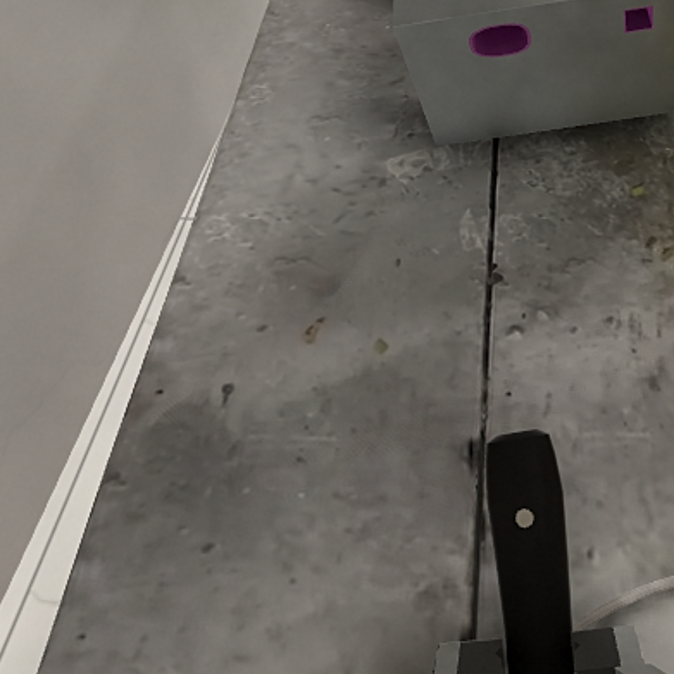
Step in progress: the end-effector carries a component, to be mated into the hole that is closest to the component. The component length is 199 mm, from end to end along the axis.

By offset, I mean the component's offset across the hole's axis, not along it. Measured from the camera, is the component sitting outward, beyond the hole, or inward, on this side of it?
Outward
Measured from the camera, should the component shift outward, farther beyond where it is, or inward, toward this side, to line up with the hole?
Inward
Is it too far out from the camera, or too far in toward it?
Too far out from the camera, 3.6 mm.
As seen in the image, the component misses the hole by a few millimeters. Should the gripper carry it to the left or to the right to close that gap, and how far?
To the right, 1.9 mm
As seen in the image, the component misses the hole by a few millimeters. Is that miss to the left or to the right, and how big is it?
To the left, 1.9 mm
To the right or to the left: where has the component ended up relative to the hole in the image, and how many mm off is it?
To the left, 1.9 mm
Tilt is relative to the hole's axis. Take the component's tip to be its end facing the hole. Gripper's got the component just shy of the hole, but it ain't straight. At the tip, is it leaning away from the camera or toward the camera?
Toward
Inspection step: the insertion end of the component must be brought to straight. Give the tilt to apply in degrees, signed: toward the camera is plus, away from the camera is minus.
-22.9°
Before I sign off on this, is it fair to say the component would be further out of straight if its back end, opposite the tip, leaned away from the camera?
Yes
